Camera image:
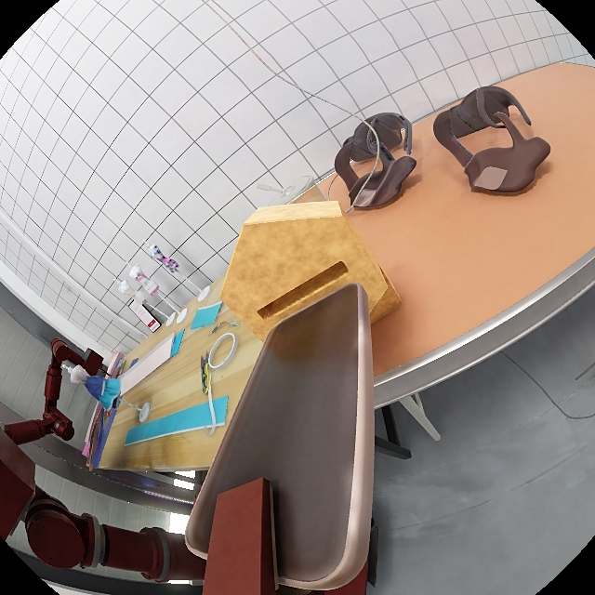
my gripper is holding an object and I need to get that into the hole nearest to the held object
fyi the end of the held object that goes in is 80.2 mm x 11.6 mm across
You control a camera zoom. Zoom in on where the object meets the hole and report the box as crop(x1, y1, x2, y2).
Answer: crop(120, 150, 470, 500)
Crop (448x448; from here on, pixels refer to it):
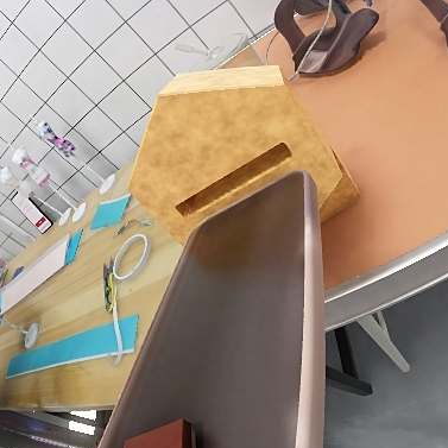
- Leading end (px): (251, 202)
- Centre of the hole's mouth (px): (230, 183)
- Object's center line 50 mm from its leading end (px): (236, 262)
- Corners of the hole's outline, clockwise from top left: (174, 206), (283, 141), (295, 157), (186, 219)
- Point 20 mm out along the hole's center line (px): (228, 202)
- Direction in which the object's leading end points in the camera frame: [0.18, -0.51, 0.84]
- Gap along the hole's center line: 13 mm
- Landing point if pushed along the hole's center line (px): (251, 189)
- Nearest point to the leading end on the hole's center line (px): (229, 196)
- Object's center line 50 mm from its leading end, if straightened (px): (248, 265)

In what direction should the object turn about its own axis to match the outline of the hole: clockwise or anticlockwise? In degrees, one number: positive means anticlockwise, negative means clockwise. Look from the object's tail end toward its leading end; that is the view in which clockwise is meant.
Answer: -2

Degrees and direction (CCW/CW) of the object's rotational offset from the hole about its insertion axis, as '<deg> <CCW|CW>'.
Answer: 2 CCW

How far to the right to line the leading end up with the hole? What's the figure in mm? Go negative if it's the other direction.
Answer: -13

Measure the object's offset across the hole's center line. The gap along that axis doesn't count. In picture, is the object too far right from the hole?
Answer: Yes

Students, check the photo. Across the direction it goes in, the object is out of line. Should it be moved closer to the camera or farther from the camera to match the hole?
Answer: Closer

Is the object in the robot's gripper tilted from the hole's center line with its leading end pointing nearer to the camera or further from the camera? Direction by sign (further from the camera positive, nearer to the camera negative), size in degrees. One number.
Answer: +1

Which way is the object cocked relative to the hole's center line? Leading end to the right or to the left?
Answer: Right

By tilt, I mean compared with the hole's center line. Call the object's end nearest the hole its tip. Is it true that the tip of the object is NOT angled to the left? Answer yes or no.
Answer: yes
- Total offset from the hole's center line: 13 mm
